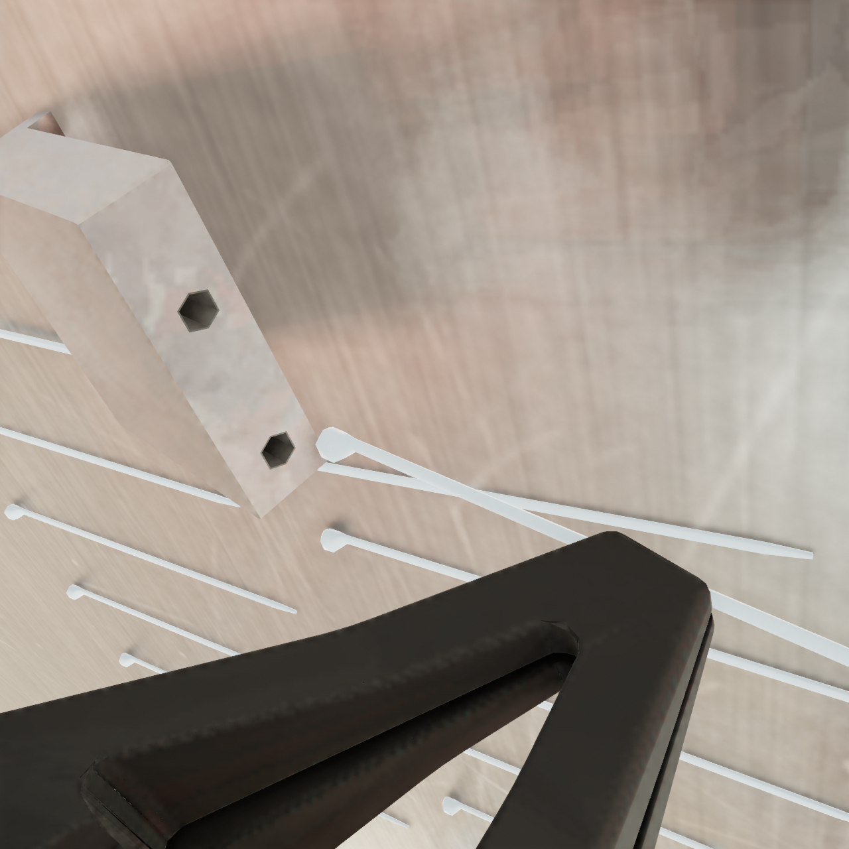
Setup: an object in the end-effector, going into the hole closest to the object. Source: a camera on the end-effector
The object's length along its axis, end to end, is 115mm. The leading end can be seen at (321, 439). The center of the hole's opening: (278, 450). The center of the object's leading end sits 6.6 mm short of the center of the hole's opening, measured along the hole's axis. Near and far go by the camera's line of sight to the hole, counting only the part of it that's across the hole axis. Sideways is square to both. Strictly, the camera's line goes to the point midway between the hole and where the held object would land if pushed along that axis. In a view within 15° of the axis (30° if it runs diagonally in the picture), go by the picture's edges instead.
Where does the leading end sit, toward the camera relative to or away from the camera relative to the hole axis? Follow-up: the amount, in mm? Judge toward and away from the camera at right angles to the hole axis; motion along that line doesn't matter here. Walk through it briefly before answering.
Leading end at (321, 439), hole at (278, 450)
Gap along the axis ≈ 6.6 mm
Pushed straight in, it lands at (296, 426)
Its miss has a component of 4.2 px away from the camera
Scale that way ≈ 5.21 px/mm
Offset = 4.2 / 5.21 = 0.8 mm
So: Away, 0.8 mm
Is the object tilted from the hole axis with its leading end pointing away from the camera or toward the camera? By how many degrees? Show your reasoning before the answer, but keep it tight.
If it were straight, the object would be seen about 41° from end-on
It's seen about 48° from end-on
Its tail end leans 48 - 41 = 7° away from the camera, so its leading end points toward the camera
So: Toward, 7°
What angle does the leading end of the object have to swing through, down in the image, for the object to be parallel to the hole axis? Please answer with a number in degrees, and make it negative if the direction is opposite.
-3
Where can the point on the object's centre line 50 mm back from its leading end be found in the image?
(616, 568)
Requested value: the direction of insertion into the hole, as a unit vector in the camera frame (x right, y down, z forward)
[-0.65, -0.29, 0.70]
